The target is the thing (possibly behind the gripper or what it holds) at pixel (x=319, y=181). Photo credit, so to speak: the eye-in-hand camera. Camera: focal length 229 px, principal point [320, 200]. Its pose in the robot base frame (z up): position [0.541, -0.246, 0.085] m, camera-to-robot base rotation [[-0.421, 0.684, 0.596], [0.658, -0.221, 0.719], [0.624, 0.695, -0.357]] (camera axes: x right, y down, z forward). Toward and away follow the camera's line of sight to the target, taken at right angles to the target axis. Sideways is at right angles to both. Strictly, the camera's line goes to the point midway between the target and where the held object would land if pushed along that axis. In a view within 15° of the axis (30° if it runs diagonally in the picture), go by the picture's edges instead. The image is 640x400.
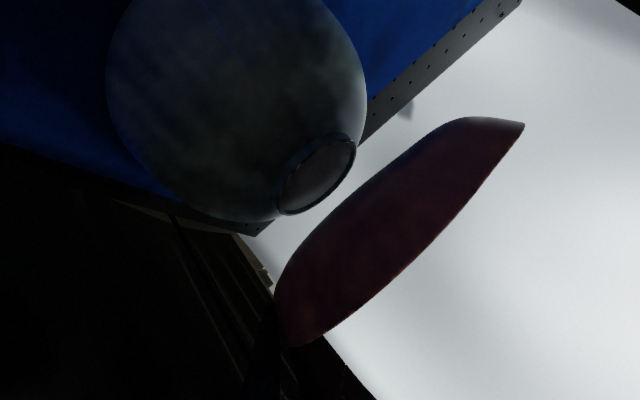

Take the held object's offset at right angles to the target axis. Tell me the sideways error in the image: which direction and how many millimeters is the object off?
Right, 3.3 mm
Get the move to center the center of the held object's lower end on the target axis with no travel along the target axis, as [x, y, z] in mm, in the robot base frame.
[0.1, -5.6, 0.0]
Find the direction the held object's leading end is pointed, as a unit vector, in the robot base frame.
[-0.09, -0.13, -0.99]
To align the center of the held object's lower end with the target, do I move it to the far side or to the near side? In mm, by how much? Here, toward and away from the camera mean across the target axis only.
near side, 4.4 mm
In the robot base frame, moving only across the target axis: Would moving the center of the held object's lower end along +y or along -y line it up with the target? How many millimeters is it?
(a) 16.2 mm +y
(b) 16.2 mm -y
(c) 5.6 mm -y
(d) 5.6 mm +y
c
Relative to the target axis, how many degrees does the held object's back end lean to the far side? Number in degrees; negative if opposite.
9
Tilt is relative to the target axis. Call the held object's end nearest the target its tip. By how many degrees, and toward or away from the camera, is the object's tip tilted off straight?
9 degrees, toward the camera.
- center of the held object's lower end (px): [352, 208]
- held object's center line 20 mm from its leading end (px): [379, 235]
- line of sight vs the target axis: 66°
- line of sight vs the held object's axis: 85°
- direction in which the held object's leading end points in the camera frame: [-0.66, -0.72, 0.21]
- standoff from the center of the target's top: 23.4 mm
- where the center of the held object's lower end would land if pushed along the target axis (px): [325, 179]
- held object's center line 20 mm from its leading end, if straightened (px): [379, 235]
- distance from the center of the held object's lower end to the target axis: 5.6 mm
